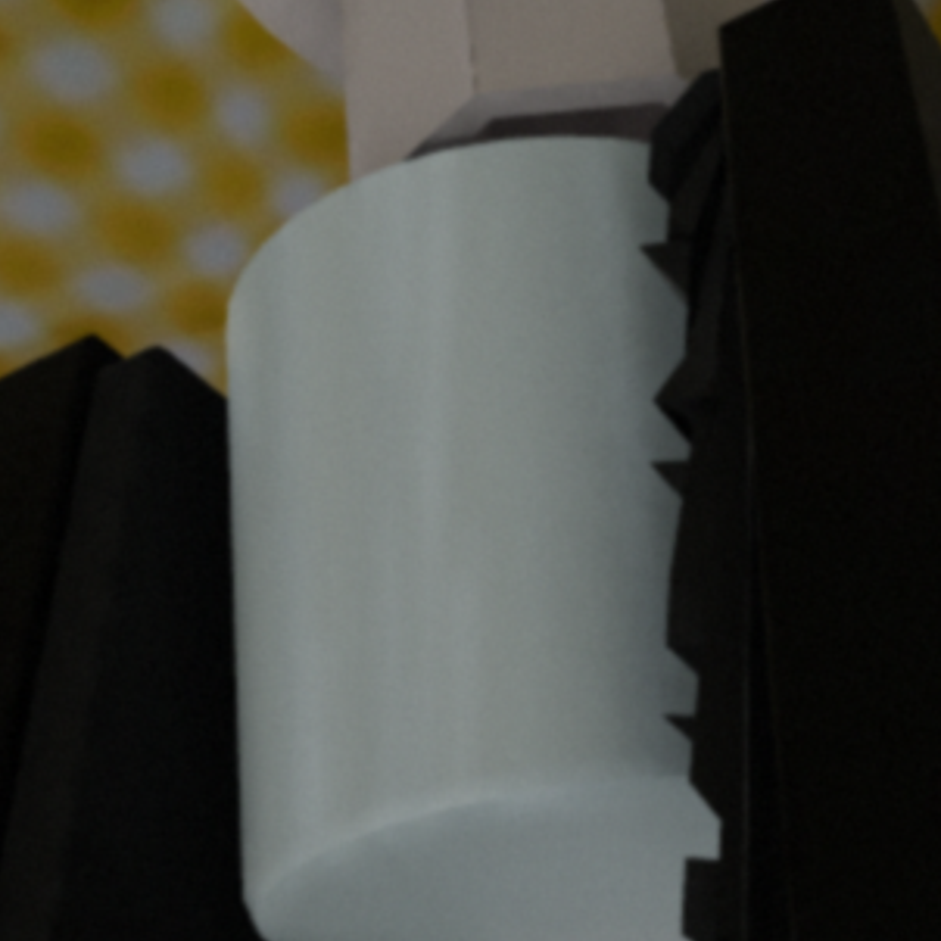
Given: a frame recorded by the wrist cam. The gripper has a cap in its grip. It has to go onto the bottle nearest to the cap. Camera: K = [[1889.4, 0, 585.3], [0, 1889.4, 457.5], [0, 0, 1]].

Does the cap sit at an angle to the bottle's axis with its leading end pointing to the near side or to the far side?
near side
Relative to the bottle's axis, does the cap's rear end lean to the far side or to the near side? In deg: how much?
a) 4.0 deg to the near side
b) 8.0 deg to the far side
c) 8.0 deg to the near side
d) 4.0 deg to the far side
b
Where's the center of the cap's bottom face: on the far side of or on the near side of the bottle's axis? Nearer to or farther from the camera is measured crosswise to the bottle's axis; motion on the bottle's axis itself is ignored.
far side
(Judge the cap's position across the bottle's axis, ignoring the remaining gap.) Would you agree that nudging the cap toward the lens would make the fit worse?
No
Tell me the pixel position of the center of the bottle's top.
(581,249)
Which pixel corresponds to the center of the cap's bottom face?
(526,316)
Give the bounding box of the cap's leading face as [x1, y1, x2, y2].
[228, 129, 817, 460]
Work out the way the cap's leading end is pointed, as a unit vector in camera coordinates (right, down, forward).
[-0.12, -0.87, 0.48]
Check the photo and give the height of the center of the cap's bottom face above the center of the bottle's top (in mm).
1.9 mm
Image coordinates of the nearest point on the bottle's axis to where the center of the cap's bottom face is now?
(586,281)
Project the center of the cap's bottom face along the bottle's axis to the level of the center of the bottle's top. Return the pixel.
(522,284)
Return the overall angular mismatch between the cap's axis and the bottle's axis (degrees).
8.0 deg
